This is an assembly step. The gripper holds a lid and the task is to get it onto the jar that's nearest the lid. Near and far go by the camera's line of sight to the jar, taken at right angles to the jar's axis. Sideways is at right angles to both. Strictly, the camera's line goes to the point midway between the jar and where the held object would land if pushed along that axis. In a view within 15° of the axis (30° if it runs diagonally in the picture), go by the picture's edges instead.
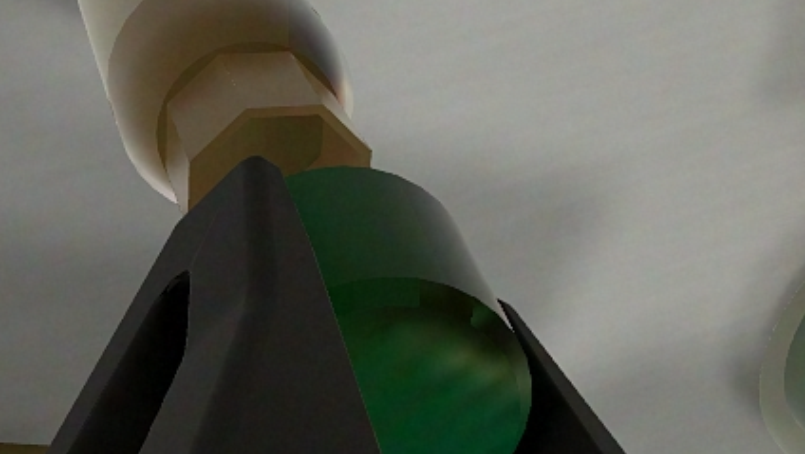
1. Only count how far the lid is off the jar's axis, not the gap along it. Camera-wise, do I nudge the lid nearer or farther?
farther
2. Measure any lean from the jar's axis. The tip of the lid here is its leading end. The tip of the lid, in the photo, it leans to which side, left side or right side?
right
